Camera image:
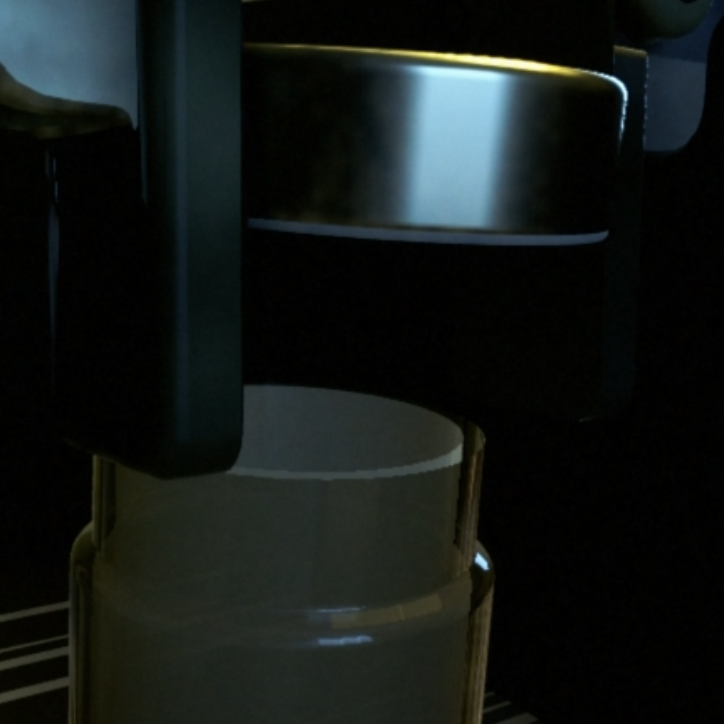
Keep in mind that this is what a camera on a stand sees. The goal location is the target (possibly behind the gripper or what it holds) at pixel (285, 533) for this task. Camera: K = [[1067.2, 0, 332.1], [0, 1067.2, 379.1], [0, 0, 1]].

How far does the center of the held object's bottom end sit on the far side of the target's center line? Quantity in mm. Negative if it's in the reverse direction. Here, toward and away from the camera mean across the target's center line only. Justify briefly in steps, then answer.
Leading end at [369, 218], target at [285, 533]
Gap along the axis ≈ 33.4 mm
Pushed straight on, it lands at [347, 551]
Its miss has a component of 14.8 px towards the camera
Scale that way ≈ 3.41 px/mm
Offset = 14.8 / 3.41 = 4.3 mm
Answer: -4.3
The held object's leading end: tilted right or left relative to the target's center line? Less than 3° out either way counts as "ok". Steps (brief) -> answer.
Leading end at [369, 218]
10 mm back along its center line: [377, 109]
If it were straight, that would be at [376, 109]
The difference has a component of 0.9 px right
At about 10.78 px/mm, that's 0.9 / 10.78 = 0.1 mm
Its rear end leans asin(0.1 / 10) = 1° that way, so its leading end points left
Answer: ok
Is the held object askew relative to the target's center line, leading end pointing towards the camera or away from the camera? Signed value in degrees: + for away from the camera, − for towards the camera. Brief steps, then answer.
If it were straight, the held object would be seen about 87° from end-on
It's seen about 86° from end-on
Its rear end leans 87 - 86 = 1° towards the camera, so its leading end points away from the camera
Answer: 1
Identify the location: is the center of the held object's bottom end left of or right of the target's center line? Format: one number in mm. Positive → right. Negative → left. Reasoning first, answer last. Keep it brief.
Leading end at [369, 218], target at [285, 533]
Gap along the axis ≈ 33.4 mm
Pushed straight on, it lands at [347, 551]
Its miss has a component of 63.1 px right
Scale that way ≈ 9.71 px/mm
Offset = 63.1 / 9.71 = 6.5 mm
Answer: 6.5
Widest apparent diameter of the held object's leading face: 477 px
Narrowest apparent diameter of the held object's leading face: 35 px
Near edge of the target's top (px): [273, 619]
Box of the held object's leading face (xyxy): [132, 198, 608, 245]
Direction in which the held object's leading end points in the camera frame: [-0.07, 0.97, 0.22]
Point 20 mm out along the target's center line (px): [295, 346]
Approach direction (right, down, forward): [-0.06, 0.98, 0.20]
